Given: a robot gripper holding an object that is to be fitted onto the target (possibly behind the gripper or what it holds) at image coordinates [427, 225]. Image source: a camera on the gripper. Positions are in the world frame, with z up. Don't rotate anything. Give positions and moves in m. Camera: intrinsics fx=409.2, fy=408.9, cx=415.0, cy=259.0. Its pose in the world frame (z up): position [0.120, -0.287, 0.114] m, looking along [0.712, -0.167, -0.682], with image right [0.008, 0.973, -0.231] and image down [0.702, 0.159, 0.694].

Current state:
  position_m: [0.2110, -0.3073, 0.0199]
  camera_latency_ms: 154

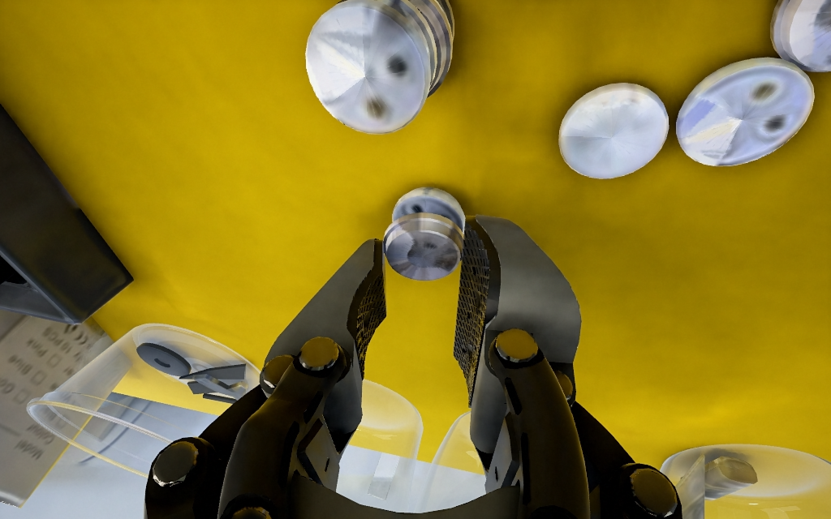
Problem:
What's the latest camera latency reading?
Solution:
154 ms
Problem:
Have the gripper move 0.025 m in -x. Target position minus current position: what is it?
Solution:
[-0.0250, 0.0000, 0.0000]
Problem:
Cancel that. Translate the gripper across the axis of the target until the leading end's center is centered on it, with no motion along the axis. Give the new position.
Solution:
[0.2149, -0.3089, 0.0199]
